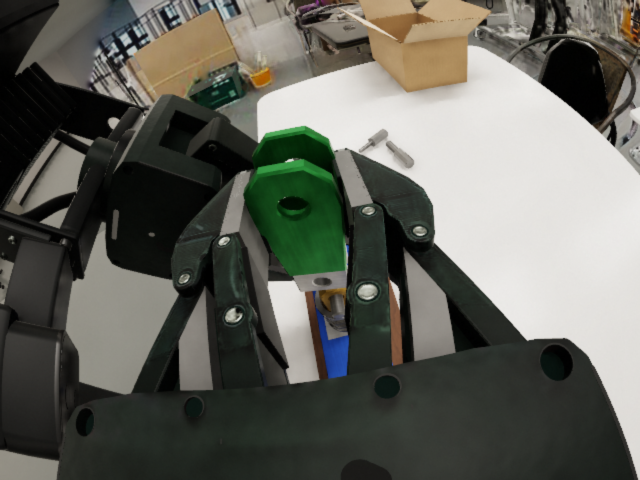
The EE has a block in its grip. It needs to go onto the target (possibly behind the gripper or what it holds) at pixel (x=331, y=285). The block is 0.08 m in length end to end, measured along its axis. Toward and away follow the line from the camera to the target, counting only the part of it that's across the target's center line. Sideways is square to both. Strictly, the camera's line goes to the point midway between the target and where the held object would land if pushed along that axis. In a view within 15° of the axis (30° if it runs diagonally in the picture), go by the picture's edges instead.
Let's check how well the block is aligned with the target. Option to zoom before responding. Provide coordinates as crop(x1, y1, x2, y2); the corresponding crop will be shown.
crop(250, 230, 350, 330)
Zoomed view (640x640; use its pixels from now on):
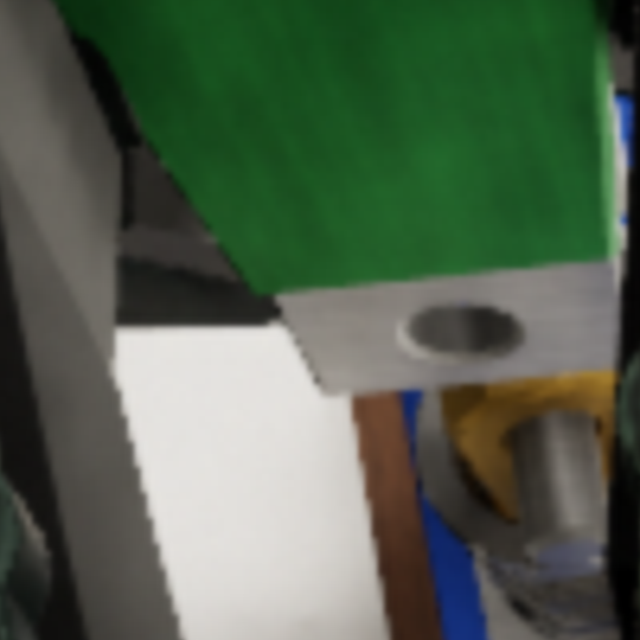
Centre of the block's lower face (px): (477, 280)
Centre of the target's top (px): (521, 356)
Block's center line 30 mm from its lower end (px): (405, 67)
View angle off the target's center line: 28°
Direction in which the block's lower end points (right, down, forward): [0.18, 0.58, 0.79]
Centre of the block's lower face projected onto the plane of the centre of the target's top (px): (517, 355)
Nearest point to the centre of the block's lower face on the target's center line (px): (480, 282)
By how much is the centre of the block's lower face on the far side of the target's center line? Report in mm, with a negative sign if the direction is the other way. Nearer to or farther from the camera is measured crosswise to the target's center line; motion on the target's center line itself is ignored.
0.3
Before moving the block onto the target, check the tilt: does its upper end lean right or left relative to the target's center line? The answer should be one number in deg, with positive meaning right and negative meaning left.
5
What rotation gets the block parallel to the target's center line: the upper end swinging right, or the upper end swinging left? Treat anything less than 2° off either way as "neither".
Left
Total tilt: 5°
